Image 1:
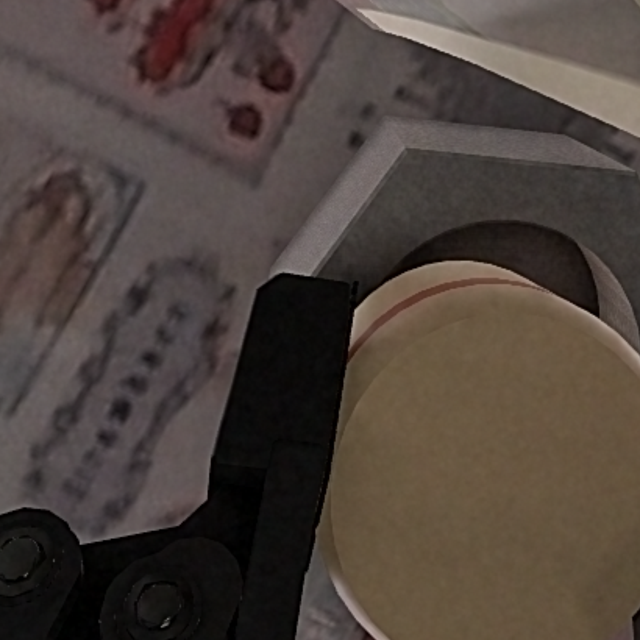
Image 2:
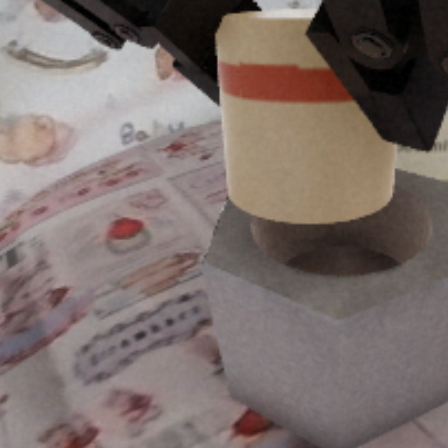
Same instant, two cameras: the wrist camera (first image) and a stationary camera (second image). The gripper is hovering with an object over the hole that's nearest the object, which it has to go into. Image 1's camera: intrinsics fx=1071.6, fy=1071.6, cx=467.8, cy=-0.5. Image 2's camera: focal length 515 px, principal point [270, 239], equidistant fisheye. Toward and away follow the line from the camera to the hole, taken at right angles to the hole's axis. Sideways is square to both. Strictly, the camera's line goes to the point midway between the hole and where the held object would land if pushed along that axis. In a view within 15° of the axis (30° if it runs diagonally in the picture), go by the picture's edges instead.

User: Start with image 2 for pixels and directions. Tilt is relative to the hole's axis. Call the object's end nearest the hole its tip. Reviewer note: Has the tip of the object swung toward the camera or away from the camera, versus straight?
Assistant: The tip has swung 7° toward the camera.

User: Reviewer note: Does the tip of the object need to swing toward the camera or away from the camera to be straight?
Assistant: The tip needs to swing 7° away from the camera.

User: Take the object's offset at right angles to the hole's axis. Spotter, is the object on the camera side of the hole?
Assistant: No

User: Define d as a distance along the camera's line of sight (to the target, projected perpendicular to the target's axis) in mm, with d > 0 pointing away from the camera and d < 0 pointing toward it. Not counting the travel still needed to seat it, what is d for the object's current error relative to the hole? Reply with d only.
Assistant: 1.1

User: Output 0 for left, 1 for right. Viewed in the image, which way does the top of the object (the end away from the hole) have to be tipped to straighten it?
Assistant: 0

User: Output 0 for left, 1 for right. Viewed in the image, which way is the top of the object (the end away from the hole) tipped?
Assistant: 1
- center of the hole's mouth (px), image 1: [498, 366]
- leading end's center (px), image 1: [458, 401]
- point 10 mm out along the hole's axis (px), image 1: [515, 398]
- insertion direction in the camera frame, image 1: [-0.14, 0.01, 0.99]
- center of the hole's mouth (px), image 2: [341, 218]
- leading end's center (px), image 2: [310, 187]
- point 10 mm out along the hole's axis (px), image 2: [341, 170]
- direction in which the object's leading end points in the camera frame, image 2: [0.03, 0.88, 0.47]
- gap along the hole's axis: 6.3 mm
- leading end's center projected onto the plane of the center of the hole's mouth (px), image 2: [311, 216]
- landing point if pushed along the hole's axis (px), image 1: [451, 381]
